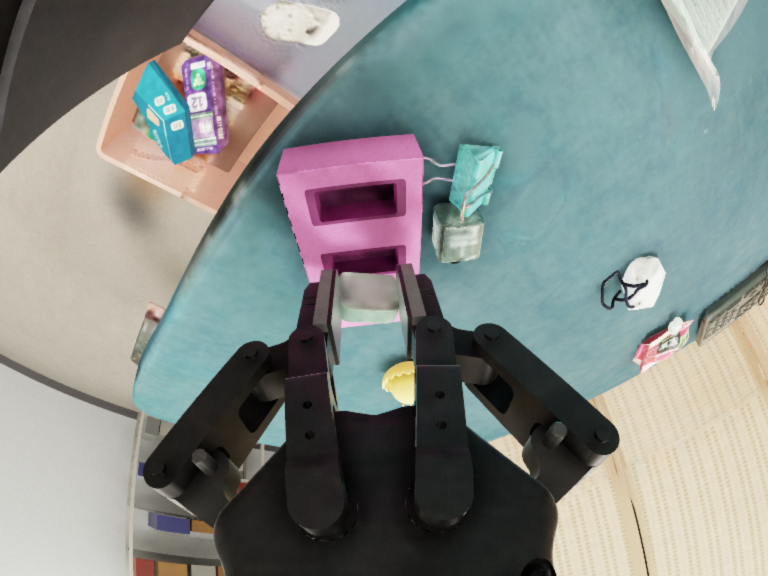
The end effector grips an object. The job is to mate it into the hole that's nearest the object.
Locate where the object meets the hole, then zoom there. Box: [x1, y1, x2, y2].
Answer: [290, 230, 400, 340]
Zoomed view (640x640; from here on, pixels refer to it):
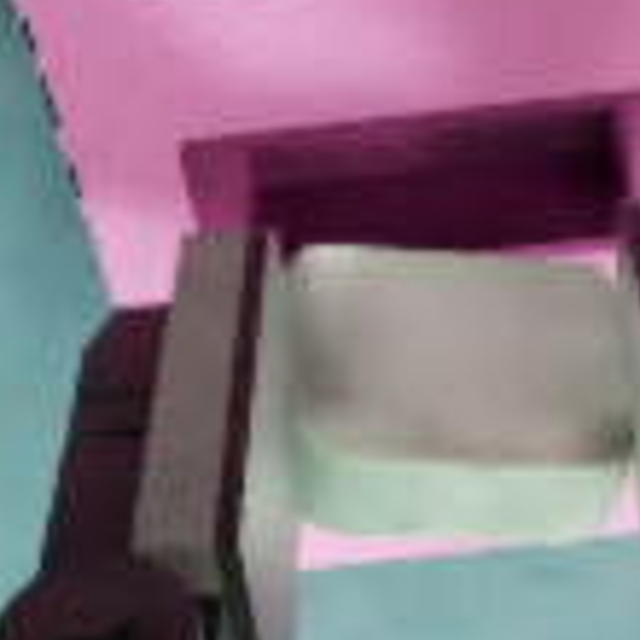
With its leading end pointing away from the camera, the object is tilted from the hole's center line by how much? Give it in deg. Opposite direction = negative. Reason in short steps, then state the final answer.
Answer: Leading end at (443, 293)
20 mm back along its center line: (460, 489)
If it were straight, that would be at (463, 496)
The difference has a component of 6.6 px toward the camera
At about 7.55 px/mm, that's 6.6 / 7.55 = 0.9 mm
Its rear end leans asin(0.9 / 20) = 3° that way, so its leading end points away from the camera
Final answer: +3
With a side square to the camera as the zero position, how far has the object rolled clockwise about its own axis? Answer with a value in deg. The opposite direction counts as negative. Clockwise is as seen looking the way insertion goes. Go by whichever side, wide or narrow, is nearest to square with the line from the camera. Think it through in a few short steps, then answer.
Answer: Across its leading end, its midline runs from (285, 284) to (598, 302)
Square to the camera, that would run from (285, 306) to (602, 280)
So it's rolled about 12° clockwise
Final answer: +12
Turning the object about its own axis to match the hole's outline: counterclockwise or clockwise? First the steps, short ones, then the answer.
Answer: Across its leading end, its midline runs from (285, 284) to (598, 302)
Matched to the hole, that would run from (286, 310) to (601, 276)
So it's rolled about 14° clockwise
Final answer: counterclockwise
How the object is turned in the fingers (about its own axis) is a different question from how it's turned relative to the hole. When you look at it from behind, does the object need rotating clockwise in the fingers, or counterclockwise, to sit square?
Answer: counterclockwise
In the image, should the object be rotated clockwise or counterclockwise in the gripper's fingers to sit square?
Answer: counterclockwise
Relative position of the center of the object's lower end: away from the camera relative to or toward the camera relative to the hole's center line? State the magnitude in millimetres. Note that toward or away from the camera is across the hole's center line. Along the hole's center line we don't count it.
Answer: 3.0 mm away
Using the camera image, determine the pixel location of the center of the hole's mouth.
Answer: (434, 194)
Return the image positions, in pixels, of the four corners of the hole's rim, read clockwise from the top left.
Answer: (223, 151), (629, 105), (632, 234), (254, 277)
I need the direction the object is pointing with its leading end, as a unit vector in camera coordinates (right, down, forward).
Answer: [-0.10, -0.75, 0.66]
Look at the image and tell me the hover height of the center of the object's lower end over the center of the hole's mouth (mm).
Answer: 8.3
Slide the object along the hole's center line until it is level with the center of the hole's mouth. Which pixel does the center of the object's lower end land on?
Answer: (436, 218)
